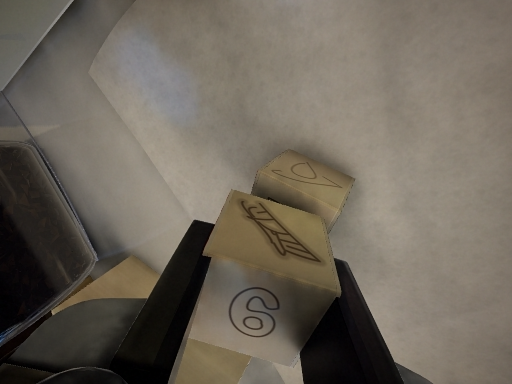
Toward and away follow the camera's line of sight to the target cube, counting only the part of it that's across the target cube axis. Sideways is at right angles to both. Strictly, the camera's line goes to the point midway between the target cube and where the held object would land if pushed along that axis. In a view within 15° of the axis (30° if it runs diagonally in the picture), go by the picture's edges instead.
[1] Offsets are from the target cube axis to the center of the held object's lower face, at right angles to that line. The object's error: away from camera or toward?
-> Away from the camera.

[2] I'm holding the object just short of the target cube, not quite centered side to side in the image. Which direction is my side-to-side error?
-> Leftward.

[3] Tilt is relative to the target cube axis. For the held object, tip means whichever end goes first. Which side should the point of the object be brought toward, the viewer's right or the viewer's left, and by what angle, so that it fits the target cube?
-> The viewer's right, 19°
